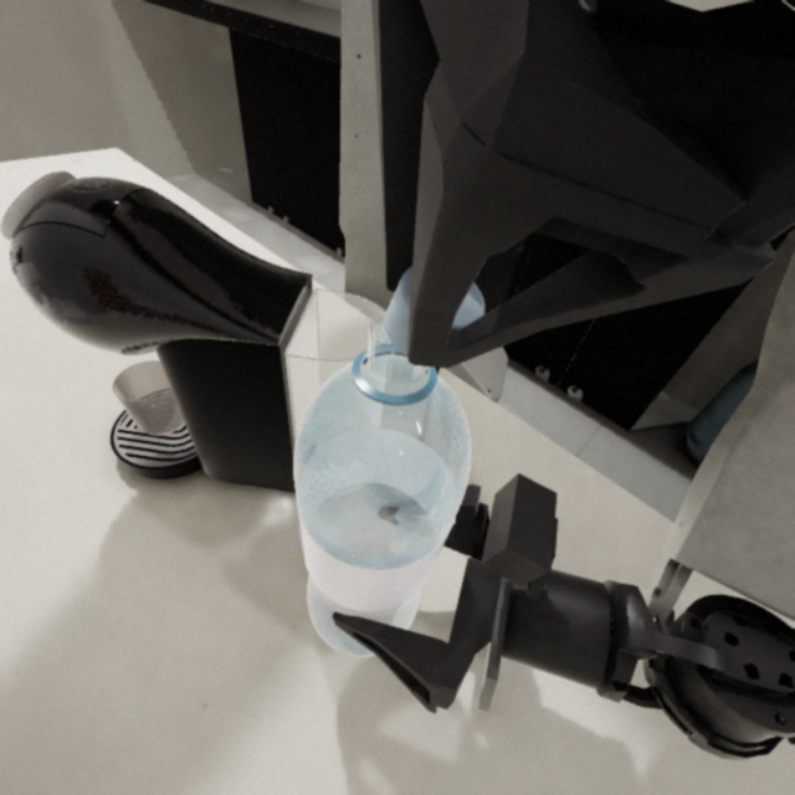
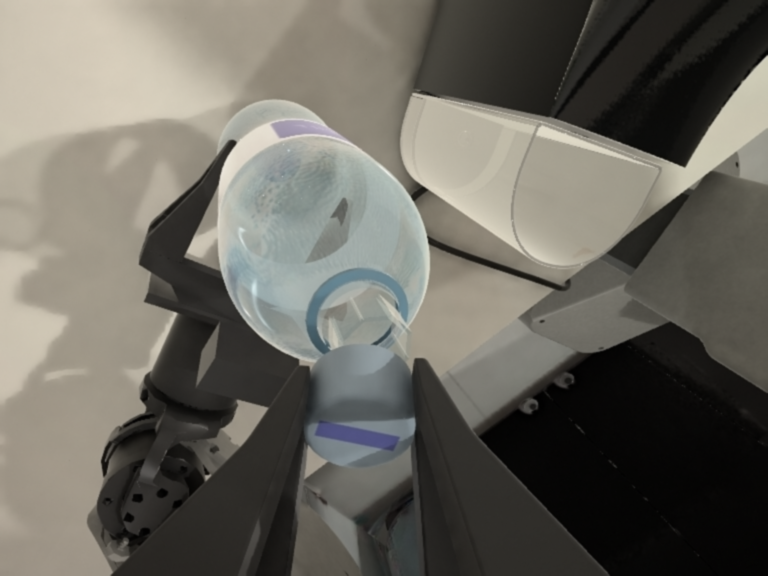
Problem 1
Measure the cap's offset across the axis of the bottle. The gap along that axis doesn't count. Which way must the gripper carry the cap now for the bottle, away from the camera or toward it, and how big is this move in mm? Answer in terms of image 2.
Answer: Toward the camera, 4.5 mm.

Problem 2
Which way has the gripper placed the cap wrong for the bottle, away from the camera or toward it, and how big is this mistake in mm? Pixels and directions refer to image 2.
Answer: Away from the camera, 4.5 mm.

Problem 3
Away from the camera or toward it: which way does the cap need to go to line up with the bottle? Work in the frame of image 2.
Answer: toward

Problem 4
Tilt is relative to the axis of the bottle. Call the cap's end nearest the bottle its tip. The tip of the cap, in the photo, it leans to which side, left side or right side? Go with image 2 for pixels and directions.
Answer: right

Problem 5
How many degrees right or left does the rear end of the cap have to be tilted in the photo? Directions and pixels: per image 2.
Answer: 17° right.

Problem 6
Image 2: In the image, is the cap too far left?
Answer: Yes
